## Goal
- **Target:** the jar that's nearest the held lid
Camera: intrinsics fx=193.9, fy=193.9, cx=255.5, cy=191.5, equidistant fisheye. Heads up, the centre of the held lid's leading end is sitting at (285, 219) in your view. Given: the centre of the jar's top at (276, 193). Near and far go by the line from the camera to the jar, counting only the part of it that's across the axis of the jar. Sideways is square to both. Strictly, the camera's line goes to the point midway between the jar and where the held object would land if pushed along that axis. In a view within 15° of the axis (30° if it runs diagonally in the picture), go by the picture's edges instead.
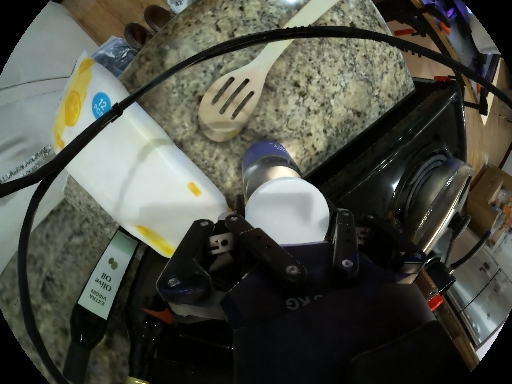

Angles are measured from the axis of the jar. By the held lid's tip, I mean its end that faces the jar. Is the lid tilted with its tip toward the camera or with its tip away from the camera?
It's tilted 19° with its tip away from the camera.
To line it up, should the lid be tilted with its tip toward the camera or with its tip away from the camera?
Tilt it 19° with its tip toward the camera.
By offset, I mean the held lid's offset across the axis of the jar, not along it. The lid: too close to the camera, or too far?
Too close
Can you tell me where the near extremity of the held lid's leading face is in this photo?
(269, 180)
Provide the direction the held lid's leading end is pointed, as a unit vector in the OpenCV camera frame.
[-0.07, -0.18, 0.98]
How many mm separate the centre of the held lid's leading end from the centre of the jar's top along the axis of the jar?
45 mm
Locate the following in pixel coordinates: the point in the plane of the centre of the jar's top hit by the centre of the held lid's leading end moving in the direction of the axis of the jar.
(275, 190)
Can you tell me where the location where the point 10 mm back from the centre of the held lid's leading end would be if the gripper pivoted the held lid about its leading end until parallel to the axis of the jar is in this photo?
(289, 227)
